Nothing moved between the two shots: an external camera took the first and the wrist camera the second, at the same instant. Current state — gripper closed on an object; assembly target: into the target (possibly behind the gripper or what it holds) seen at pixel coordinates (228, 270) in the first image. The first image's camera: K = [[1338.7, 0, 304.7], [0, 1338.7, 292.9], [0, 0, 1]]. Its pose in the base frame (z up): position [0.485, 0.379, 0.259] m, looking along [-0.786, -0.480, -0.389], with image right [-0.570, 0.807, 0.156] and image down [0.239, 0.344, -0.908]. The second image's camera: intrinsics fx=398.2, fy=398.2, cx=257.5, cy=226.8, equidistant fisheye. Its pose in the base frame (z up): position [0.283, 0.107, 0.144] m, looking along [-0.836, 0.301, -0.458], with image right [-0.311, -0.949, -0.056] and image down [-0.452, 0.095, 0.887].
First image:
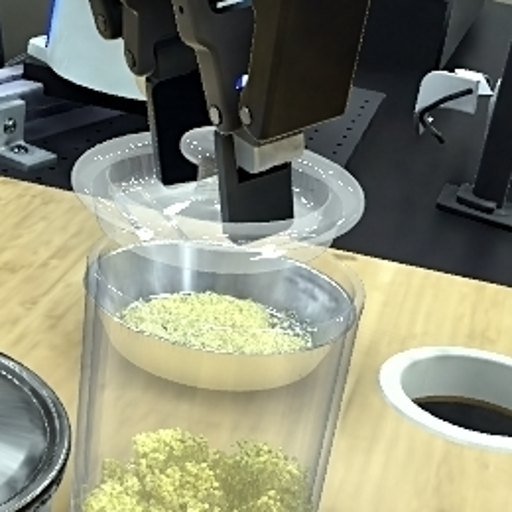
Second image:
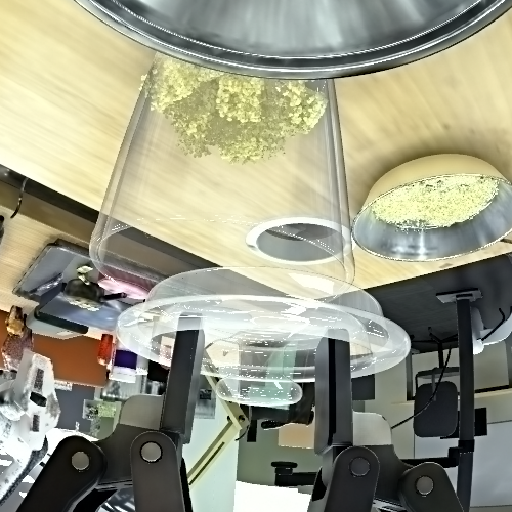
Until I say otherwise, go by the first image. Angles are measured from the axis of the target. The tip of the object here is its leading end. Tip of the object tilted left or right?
Right
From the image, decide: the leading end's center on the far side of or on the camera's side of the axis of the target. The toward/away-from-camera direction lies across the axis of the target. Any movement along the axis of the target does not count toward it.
far side
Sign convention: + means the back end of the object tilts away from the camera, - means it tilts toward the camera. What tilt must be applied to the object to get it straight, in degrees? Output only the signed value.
+3
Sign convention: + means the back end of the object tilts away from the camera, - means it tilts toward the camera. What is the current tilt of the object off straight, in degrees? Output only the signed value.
-3
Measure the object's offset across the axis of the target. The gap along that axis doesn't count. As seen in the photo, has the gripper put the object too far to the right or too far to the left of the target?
It has put it too far to the left.
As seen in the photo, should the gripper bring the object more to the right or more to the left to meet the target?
It should bring it more to the right.
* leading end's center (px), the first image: (216,224)
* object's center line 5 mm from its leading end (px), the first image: (217,210)
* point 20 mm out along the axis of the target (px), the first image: (237,209)
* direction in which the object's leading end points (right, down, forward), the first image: [-0.11, 0.89, 0.43]
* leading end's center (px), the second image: (264,313)
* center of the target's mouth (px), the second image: (220,280)
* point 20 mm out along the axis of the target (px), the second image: (214,341)
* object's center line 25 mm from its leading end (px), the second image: (259,389)
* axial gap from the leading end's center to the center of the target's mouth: 9.0 mm
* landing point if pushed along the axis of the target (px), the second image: (265,287)
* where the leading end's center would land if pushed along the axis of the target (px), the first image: (212,250)
